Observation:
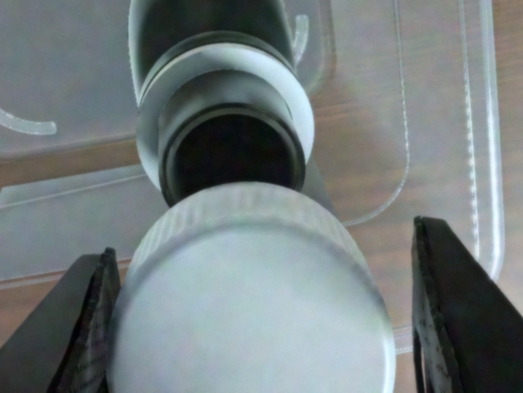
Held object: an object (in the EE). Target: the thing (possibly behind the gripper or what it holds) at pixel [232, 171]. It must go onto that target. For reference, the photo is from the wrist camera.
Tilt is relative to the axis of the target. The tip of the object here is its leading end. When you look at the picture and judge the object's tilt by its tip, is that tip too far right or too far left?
The tip is too far right.
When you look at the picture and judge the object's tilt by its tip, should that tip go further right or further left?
The tip should go further left.
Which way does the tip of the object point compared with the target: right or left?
Right
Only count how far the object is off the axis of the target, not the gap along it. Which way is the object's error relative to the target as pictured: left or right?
Left
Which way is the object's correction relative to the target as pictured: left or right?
Right
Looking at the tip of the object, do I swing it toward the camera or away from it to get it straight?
Toward
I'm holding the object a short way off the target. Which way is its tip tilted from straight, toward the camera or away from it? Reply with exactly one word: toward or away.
away
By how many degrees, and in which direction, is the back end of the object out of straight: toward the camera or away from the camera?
13.6°, toward the camera
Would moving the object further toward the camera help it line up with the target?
Yes
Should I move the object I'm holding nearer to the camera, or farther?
I should move it nearer.
